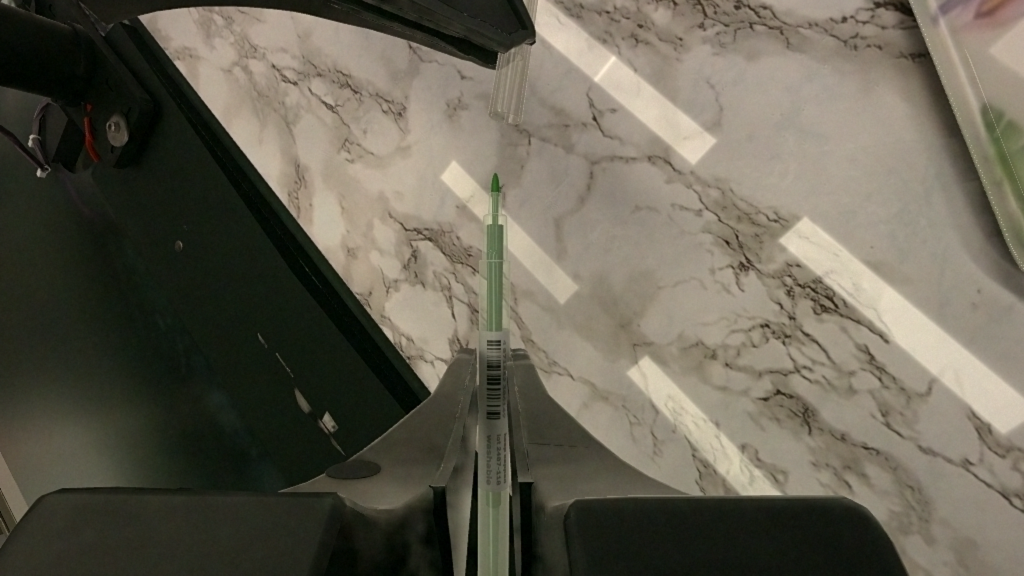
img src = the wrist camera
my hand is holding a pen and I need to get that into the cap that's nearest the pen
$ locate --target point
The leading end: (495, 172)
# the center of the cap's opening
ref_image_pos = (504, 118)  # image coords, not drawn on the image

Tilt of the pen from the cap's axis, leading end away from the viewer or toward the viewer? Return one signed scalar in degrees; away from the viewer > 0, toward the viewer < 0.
-1
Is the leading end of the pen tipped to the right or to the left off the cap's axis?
Left
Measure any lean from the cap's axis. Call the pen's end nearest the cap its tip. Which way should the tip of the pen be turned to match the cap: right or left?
Right
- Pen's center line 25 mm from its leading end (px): (495, 254)
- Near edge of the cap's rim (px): (505, 113)
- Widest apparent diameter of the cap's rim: 28 px
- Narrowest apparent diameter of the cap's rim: 9 px
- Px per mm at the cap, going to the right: 3.3
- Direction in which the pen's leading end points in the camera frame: [0.01, -1.00, -0.05]
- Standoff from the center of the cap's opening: 16.7 mm
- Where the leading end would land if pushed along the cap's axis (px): (503, 118)
